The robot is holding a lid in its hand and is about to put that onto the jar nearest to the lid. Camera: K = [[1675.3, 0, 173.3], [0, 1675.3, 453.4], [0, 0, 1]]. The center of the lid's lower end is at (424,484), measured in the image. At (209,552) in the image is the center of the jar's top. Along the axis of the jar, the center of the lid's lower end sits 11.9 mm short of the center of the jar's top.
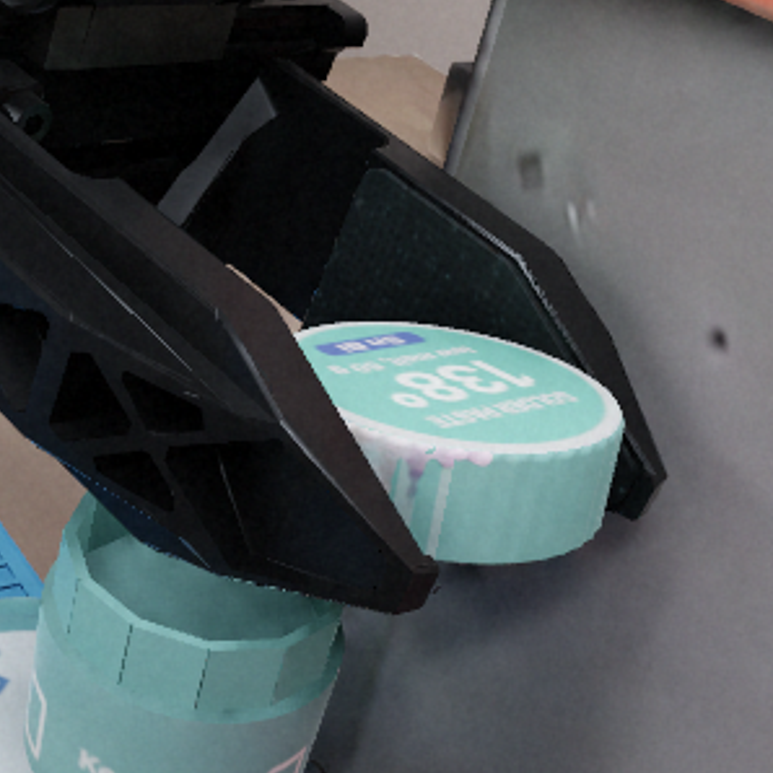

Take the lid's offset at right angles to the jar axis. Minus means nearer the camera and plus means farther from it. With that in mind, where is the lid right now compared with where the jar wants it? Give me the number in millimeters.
+7 mm
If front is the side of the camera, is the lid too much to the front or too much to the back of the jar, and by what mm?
Too much to the back, 7 mm.
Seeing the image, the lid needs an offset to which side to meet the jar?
The left
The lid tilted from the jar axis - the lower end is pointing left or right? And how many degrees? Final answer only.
6 deg right
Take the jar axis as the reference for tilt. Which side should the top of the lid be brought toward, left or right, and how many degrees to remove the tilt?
Right, 6°
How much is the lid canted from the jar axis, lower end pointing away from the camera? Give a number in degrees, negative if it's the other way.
-10
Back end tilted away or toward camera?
away
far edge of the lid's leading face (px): (436,423)
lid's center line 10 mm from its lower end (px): (440,399)
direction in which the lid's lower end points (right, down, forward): [-0.11, 0.91, 0.39]
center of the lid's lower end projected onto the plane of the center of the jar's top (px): (396,569)
